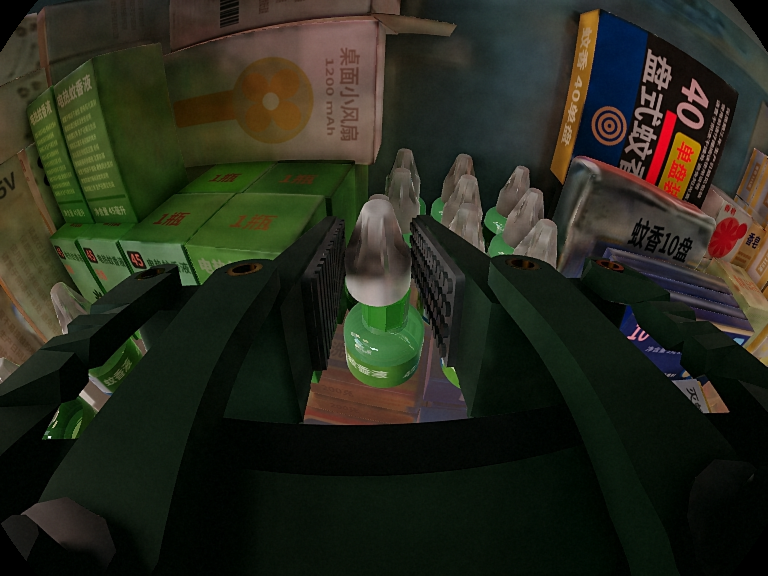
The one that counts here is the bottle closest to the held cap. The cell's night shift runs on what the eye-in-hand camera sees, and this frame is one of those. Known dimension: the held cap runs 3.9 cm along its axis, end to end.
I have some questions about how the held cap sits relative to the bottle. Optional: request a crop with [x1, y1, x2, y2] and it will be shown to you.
[290, 160, 470, 340]
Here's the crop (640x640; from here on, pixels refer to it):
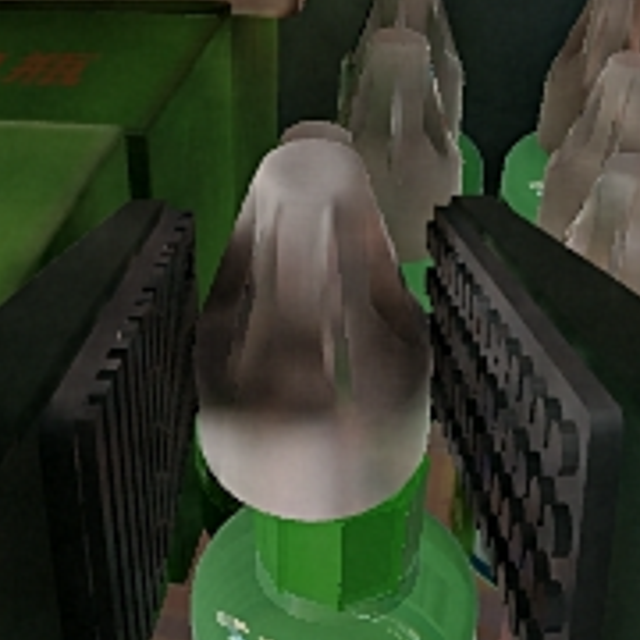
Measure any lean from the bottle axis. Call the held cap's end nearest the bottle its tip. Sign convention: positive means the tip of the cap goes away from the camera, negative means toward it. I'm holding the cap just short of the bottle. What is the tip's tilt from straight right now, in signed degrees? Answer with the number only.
10
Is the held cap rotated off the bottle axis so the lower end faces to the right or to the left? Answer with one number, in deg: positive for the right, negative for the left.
+1
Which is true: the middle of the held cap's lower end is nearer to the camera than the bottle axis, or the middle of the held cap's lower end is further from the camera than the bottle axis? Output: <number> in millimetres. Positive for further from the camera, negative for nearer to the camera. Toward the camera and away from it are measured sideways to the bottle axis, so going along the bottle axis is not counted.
-0.2
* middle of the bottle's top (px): x=342, y=458
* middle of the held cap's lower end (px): x=313, y=426
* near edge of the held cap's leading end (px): x=309, y=522
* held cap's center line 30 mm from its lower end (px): x=312, y=237
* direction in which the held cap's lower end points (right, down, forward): [-0.01, 0.60, 0.80]
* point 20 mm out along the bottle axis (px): x=348, y=326
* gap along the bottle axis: 5.2 mm
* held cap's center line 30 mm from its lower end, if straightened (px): x=319, y=206
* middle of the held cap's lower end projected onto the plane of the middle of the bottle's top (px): x=312, y=458
